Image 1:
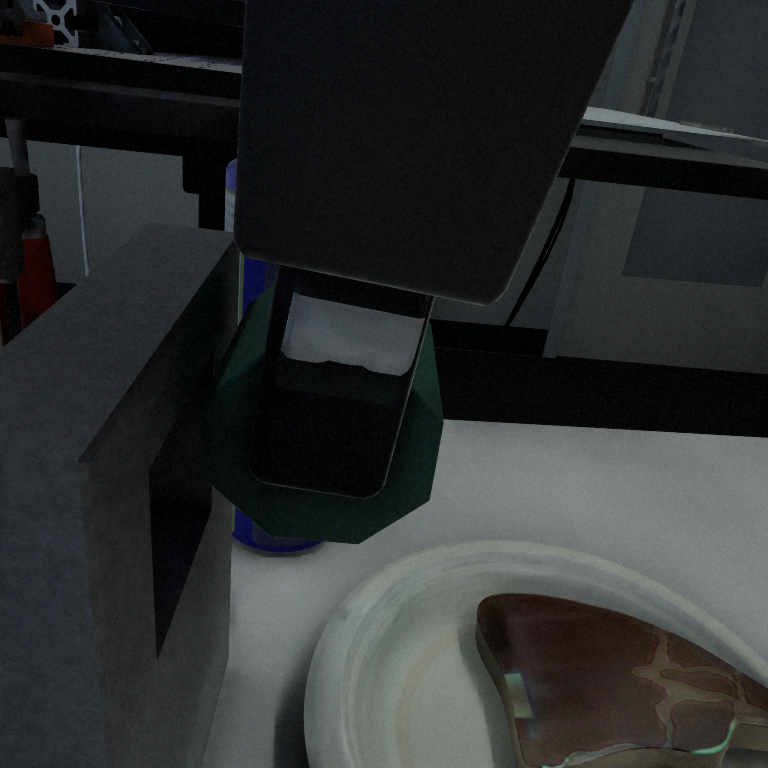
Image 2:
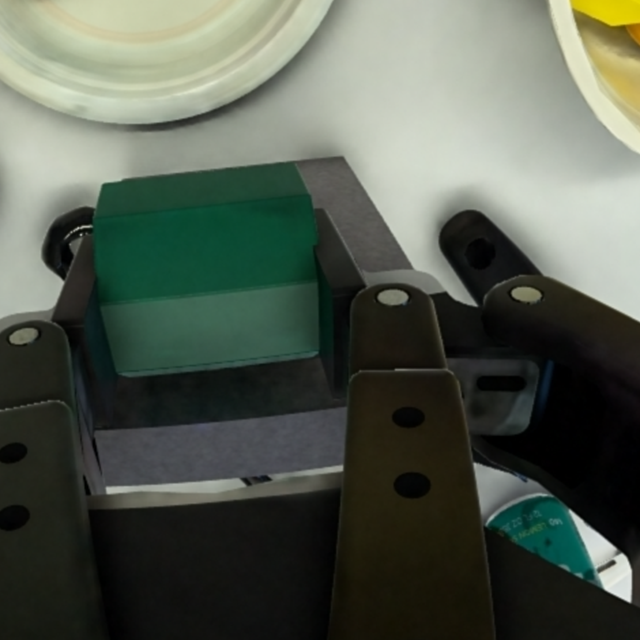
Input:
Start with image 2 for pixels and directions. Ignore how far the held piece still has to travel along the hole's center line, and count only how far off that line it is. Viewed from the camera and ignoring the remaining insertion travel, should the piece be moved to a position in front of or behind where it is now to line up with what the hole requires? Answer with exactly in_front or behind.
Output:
behind

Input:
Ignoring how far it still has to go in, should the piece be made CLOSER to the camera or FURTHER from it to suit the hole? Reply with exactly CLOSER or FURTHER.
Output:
FURTHER

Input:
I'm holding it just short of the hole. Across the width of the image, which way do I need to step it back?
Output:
To the right.

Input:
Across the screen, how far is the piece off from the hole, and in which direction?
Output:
13.1 mm to the left
